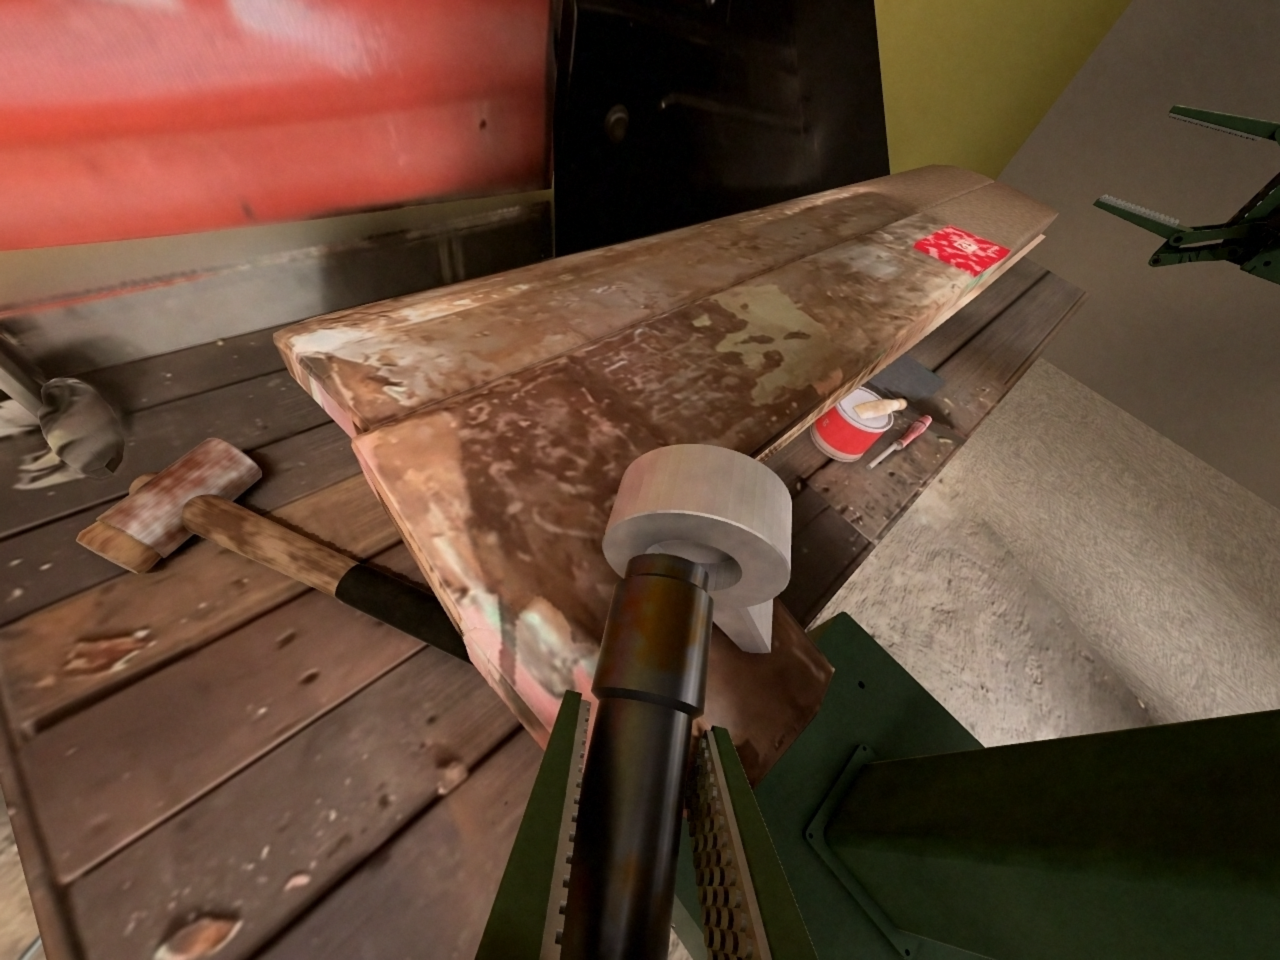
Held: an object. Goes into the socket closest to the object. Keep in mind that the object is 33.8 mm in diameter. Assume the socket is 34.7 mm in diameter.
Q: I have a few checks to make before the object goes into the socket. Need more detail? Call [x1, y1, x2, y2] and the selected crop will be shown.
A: [410, 370, 1000, 960]
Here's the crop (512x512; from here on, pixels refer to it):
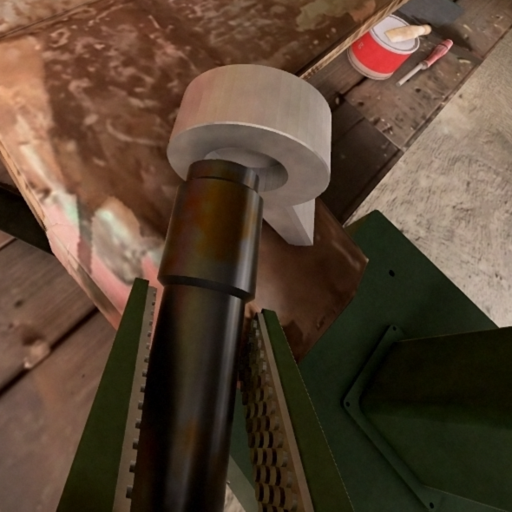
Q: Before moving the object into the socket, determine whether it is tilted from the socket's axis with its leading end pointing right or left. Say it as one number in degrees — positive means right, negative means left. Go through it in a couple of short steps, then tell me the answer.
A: Leading end at (224, 171)
50 mm back along its center line: (202, 308)
If it were straight, that would be at (196, 305)
The difference has a component of 6.2 px right
At about 3.05 px/mm, that's 6.2 / 3.05 = 2.0 mm
Its back end leans asin(2.0 / 50) = 2° that way, so its leading end points left
Final answer: -2
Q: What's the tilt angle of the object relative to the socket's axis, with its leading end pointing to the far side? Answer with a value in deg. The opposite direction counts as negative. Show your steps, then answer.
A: If it were straight, the object would be seen about 62° from end-on
It's seen about 66° from end-on
Its back end leans 66 - 62 = 4° to the far side, so its leading end points to the near side
Final answer: -4
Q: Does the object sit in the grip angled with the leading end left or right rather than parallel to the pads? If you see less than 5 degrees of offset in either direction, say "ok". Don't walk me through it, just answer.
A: ok
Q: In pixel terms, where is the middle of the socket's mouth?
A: (244, 171)
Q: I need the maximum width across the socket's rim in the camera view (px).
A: 87 px
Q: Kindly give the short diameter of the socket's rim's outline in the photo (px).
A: 41 px
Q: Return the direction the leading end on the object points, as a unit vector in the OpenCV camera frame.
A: [0.18, -0.80, 0.57]
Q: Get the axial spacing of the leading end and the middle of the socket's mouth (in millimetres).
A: 2.2 mm
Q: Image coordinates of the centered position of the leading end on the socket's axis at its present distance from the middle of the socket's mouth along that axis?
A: (243, 176)
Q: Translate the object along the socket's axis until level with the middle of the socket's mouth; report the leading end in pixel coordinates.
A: (225, 166)
